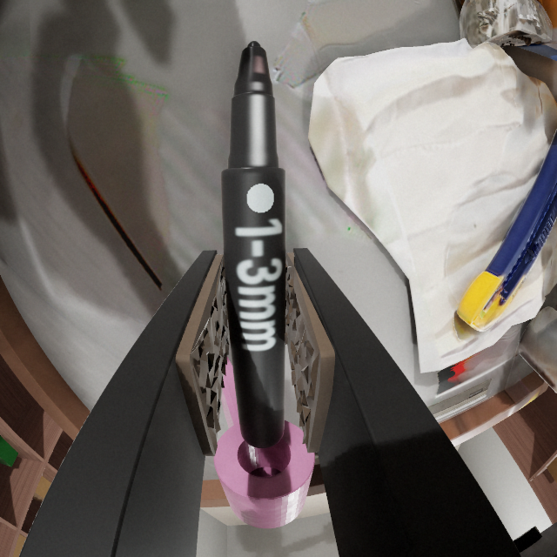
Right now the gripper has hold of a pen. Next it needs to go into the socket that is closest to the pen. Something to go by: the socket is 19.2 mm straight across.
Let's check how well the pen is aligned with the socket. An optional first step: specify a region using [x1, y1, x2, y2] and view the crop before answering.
[110, 270, 370, 530]
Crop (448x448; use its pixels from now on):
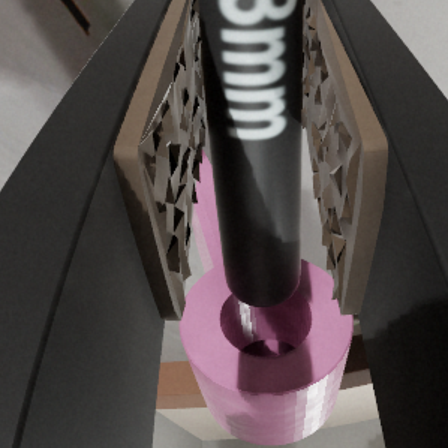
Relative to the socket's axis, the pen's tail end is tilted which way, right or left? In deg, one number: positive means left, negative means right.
0
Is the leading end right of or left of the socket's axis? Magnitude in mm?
0 mm
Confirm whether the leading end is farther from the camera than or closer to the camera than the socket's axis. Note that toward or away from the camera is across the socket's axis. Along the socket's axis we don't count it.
farther
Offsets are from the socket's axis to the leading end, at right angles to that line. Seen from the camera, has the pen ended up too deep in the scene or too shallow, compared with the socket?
Too deep
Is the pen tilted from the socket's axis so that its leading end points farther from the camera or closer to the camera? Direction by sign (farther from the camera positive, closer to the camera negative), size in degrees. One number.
-6
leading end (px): [263, 282]
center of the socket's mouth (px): [265, 317]
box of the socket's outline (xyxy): [219, 281, 311, 357]
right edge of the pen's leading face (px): [298, 280]
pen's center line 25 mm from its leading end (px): [258, 197]
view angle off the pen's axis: 40 deg
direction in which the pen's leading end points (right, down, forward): [0.00, 0.95, 0.31]
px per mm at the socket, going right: 4.8
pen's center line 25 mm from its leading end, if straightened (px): [259, 207]
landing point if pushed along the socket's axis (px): [263, 289]
